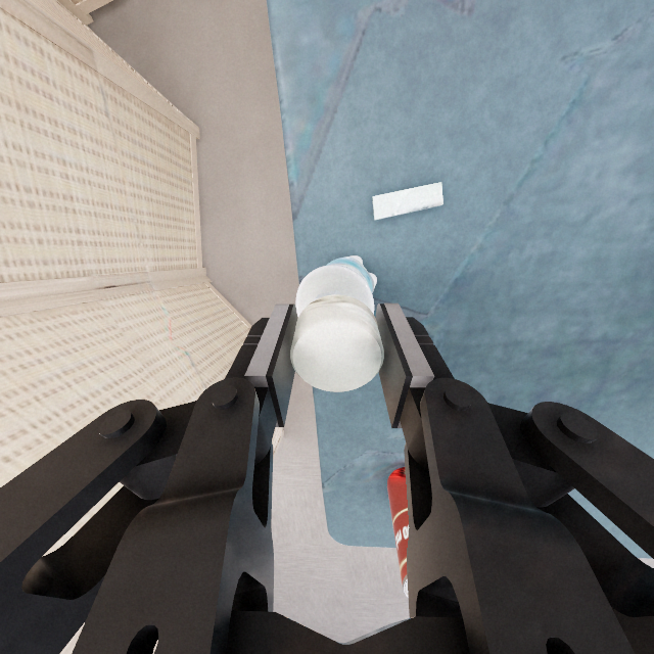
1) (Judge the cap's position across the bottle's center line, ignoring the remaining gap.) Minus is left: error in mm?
4 mm
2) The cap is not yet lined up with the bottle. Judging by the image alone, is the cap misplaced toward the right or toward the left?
Toward the right
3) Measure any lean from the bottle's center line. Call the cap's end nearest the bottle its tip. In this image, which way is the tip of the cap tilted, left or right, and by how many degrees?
Left, 7 degrees
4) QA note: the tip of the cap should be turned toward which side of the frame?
Right
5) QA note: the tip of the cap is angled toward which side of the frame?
Left
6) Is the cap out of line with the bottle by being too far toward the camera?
Yes
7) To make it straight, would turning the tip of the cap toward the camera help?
No
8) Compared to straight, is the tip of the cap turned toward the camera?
Yes
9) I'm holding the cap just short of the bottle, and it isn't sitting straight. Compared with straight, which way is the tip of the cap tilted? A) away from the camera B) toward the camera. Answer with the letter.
B
